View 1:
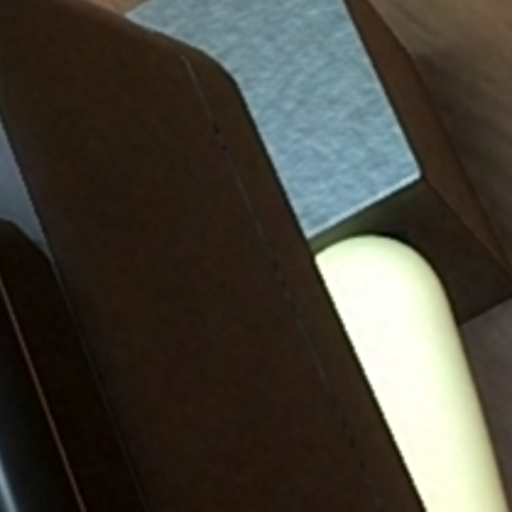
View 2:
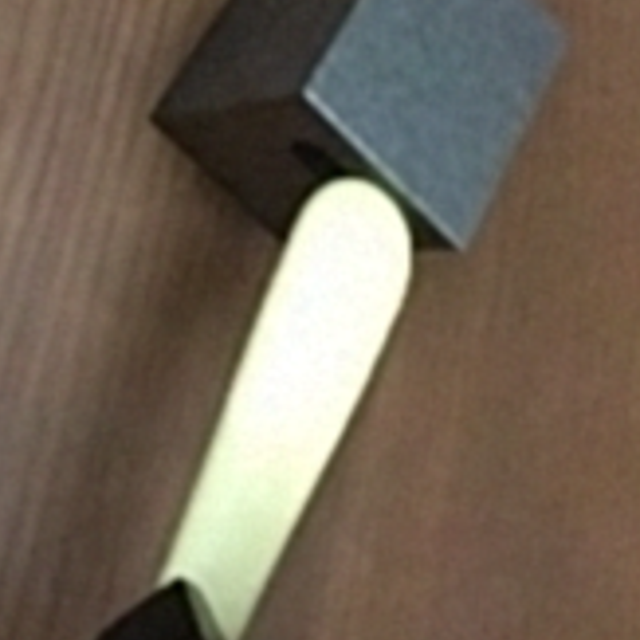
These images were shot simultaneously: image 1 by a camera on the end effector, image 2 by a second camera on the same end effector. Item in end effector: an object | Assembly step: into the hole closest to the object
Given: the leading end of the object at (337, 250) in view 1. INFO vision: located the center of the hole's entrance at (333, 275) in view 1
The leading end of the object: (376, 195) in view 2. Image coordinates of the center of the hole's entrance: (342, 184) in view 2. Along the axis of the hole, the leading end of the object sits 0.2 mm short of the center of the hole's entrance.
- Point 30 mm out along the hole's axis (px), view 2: (255, 338)

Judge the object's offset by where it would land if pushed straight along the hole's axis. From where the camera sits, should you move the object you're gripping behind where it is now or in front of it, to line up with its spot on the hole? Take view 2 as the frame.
Behind

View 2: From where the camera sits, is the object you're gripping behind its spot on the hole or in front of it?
In front
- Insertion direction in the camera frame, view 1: [-0.35, -0.71, 0.61]
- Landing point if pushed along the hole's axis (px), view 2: (377, 195)

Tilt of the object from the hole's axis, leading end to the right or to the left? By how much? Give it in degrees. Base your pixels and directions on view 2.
4 deg left

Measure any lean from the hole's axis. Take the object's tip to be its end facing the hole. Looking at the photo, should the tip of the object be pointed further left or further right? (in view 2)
It should be pointed further right.
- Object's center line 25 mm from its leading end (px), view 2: (322, 324)
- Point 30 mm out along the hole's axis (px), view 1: (415, 486)

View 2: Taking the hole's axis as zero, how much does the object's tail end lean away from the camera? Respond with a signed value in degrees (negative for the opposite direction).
-8

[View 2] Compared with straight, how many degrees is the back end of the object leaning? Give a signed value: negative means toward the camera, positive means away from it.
-8°
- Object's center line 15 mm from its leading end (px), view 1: (368, 346)
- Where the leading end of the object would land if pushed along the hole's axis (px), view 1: (336, 249)
